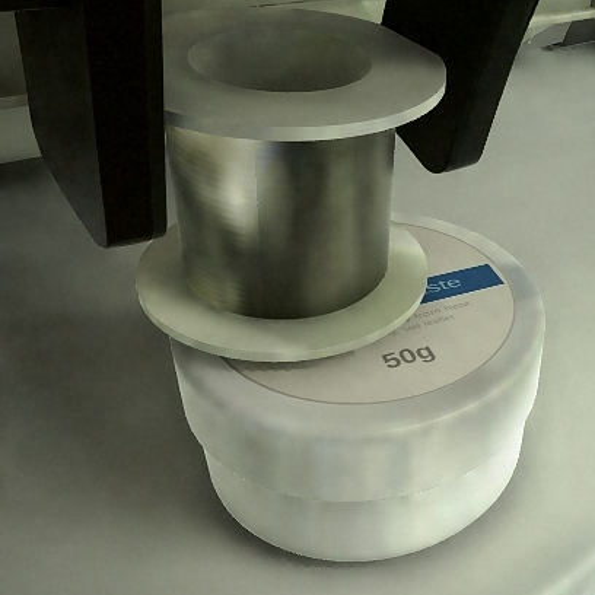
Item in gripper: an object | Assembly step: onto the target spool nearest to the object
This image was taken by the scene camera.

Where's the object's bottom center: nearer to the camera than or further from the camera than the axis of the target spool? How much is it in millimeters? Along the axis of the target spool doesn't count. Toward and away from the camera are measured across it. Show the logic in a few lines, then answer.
Bottom at (289, 272), target spool at (368, 298)
Gap along the axis ≈ 2.1 mm
Pushed straight on, it lands at (290, 283)
Its miss has a component of 15.9 px further from the camera
Scale that way ≈ 3.61 px/mm
Offset = 15.9 / 3.61 = 4.4 mm
Answer: further, 4.4 mm
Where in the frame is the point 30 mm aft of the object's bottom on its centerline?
(277, 78)
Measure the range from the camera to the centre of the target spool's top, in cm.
13.3 cm
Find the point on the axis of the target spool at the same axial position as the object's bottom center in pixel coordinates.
(368, 287)
